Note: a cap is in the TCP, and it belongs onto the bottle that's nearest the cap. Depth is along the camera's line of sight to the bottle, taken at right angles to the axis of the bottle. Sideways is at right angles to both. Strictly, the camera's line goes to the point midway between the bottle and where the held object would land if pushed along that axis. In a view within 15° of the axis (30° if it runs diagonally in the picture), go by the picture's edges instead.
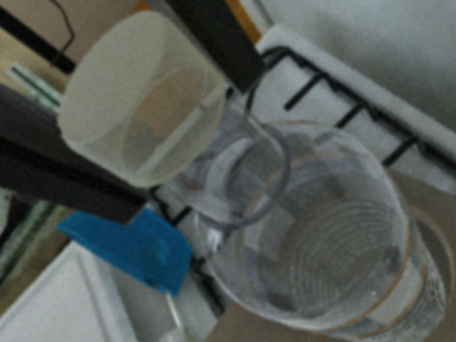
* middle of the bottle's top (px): (209, 152)
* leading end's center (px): (167, 122)
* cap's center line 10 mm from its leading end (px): (124, 88)
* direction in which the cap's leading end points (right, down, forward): [0.48, 0.34, 0.81]
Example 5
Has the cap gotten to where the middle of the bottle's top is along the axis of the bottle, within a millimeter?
no
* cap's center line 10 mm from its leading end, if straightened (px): (125, 88)
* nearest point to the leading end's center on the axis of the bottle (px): (171, 121)
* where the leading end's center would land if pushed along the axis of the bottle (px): (206, 152)
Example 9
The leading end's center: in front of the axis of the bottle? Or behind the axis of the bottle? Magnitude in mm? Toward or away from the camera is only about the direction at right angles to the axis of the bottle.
behind, 0.7 mm
